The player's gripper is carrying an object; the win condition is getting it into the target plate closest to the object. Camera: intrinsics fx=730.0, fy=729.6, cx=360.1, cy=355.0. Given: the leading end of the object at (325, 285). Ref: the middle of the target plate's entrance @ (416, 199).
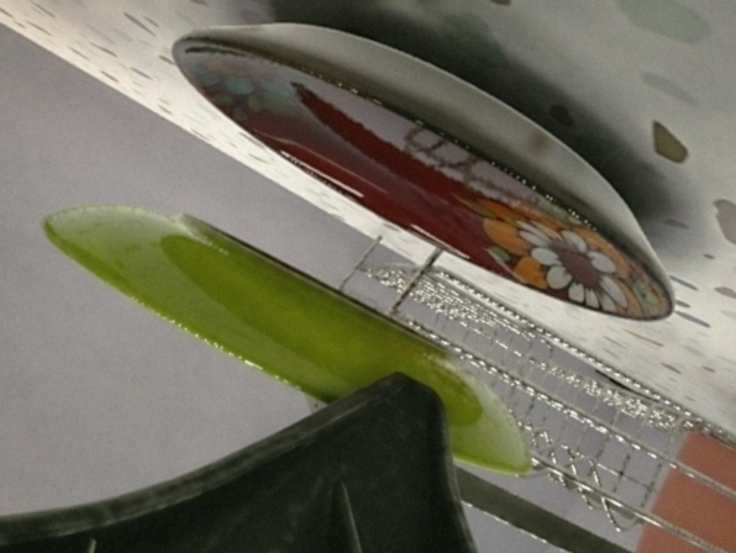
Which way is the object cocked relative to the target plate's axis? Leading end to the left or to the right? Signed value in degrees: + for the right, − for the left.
-0.4

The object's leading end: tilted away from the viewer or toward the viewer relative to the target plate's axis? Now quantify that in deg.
Toward, 1.3°

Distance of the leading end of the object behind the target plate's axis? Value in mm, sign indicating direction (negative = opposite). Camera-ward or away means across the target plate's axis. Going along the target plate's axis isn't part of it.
-8

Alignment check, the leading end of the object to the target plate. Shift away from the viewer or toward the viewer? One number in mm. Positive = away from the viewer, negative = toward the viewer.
8

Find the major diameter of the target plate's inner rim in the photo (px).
538 px

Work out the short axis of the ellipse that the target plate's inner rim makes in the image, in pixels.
96 px

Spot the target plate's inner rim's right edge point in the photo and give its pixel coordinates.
(635, 318)

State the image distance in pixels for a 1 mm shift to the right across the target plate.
3.3

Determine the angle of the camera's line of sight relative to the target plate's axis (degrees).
80.6°

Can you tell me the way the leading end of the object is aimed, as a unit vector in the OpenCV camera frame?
[0.46, -0.88, -0.08]

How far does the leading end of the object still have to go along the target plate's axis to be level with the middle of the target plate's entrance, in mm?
36 mm

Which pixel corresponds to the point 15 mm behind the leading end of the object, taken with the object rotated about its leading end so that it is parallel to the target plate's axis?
(302, 330)

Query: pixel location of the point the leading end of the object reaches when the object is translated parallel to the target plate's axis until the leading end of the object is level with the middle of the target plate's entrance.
(383, 175)
